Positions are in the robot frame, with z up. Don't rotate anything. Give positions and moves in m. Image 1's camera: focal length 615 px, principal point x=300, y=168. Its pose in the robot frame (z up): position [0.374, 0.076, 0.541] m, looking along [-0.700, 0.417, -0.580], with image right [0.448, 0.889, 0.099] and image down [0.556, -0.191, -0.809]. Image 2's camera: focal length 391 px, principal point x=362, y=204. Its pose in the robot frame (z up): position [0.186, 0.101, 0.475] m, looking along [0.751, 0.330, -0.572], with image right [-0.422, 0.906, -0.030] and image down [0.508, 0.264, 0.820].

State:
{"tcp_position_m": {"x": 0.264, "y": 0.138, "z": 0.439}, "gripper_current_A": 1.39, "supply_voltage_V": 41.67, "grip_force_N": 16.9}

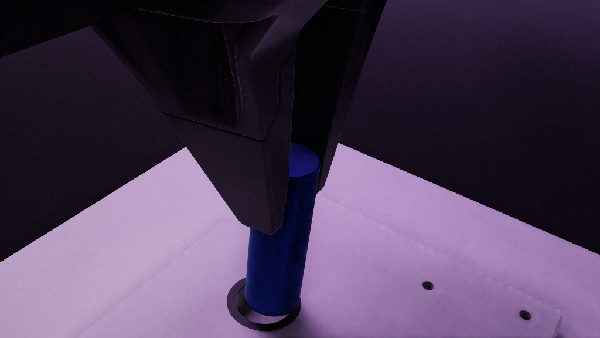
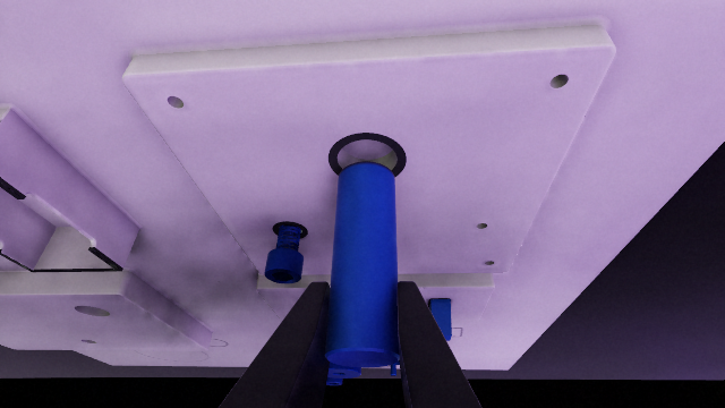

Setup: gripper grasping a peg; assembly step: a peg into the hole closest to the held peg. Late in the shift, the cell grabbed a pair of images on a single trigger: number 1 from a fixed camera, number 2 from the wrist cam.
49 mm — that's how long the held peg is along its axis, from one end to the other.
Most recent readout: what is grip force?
16.9 N

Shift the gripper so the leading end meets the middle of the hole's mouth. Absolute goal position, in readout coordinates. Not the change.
{"x": 0.261, "y": 0.137, "z": 0.435}

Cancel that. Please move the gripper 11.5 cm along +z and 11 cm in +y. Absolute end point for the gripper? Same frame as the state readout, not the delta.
{"x": 0.264, "y": 0.248, "z": 0.554}
